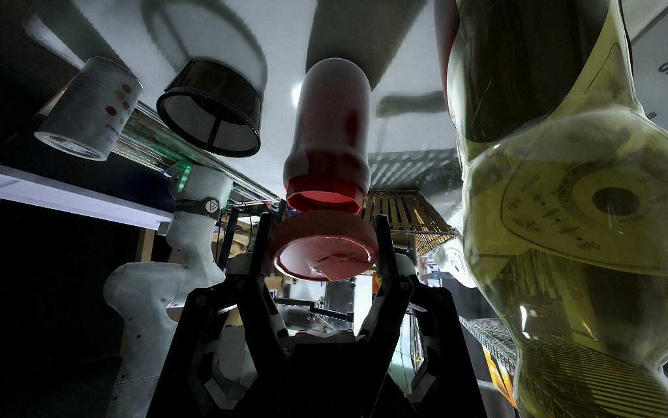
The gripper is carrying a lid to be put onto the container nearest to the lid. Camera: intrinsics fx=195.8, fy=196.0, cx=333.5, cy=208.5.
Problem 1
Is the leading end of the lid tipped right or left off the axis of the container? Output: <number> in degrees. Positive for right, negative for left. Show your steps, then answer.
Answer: Leading end at (324, 242)
10 mm back along its center line: (324, 256)
If it were straight, that would be at (322, 258)
The difference has a component of 1.5 px right
At about 1.63 px/mm, that's 1.5 / 1.63 = 0.9 mm
Its rear end leans asin(0.9 / 10) = 5° that way, so its leading end points left
Final answer: -5
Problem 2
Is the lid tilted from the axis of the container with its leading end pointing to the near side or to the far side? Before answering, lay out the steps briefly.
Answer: If it were straight, the lid would be seen about 81° from end-on
It's seen about 59° from end-on
Its rear end leans 81 - 59 = 22° to the near side, so its leading end points to the far side
Final answer: far side
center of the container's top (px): (323, 206)
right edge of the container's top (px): (360, 210)
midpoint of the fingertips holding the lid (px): (325, 208)
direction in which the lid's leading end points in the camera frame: [-0.04, -0.75, 0.66]
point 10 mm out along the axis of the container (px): (322, 219)
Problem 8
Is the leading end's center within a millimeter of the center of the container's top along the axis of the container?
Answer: no
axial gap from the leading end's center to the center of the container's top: 30.6 mm
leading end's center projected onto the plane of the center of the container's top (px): (329, 198)
